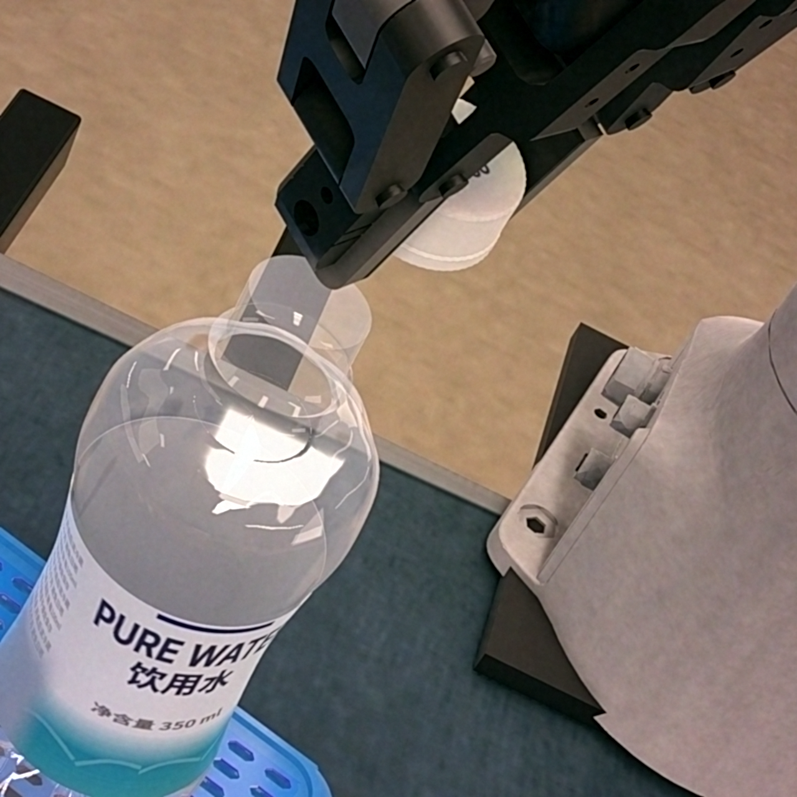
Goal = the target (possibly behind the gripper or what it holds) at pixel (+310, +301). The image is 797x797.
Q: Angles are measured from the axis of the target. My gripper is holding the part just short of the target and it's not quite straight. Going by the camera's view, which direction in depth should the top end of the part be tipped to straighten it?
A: Away from the camera
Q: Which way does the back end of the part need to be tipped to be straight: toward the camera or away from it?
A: The back end needs to be tipped away from the camera.
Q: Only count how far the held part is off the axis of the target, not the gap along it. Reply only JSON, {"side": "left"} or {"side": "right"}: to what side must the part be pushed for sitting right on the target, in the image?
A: {"side": "left"}
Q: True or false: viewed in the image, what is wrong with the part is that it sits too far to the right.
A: True
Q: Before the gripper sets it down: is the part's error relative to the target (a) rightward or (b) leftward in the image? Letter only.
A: a
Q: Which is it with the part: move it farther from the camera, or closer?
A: Move it closer to the camera, 5.0 mm.
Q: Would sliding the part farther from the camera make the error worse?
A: Yes
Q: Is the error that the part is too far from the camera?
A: Yes
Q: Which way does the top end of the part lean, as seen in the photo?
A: Right
